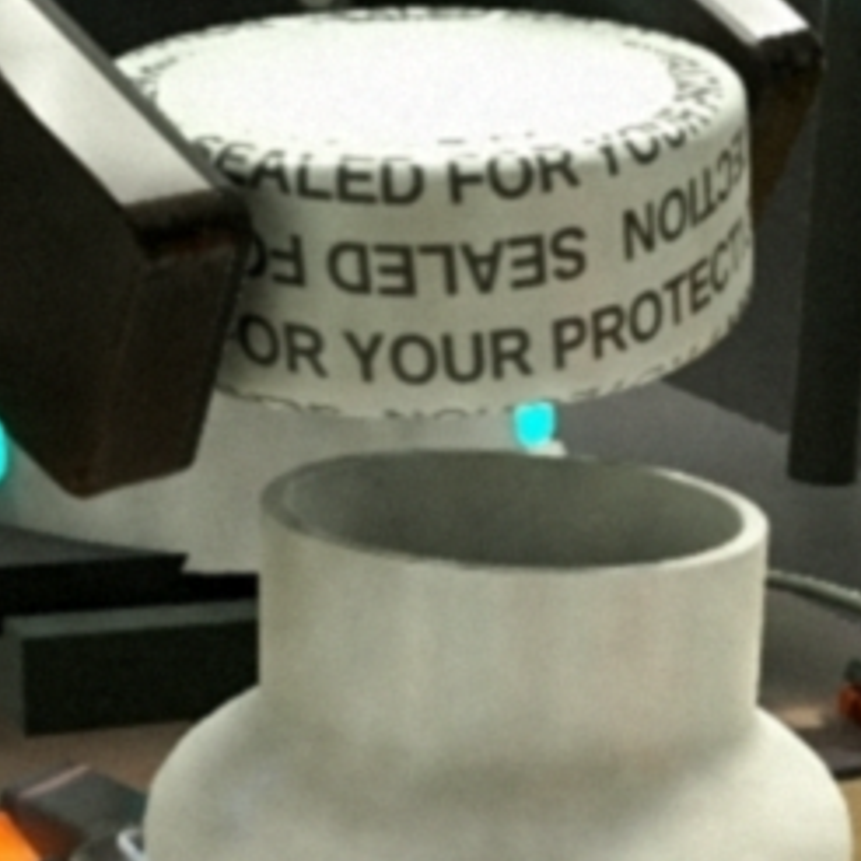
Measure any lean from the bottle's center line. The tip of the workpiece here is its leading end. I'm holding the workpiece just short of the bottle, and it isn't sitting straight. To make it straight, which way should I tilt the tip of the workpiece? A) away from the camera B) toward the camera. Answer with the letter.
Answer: B
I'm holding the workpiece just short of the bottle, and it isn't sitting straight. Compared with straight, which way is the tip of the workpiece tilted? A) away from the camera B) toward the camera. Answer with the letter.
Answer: A
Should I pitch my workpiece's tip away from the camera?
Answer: No.
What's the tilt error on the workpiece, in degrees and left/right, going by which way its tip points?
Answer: 6° right
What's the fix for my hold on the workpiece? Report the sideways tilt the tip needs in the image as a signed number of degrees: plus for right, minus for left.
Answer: -6°
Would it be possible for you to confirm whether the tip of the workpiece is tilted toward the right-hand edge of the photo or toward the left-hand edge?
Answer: It is tilted toward the right-hand edge.
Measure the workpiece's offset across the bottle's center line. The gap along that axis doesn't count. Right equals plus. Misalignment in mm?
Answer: -5 mm
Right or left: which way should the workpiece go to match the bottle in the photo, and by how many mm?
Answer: Right, 5 mm
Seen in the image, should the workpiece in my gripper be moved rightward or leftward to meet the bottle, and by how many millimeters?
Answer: Rightward, 5 mm
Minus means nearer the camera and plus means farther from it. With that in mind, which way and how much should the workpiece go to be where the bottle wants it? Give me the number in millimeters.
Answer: -4 mm
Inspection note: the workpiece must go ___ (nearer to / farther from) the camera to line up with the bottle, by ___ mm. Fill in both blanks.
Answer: Nearer to, 4 mm
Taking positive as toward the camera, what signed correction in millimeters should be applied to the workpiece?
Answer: +4 mm
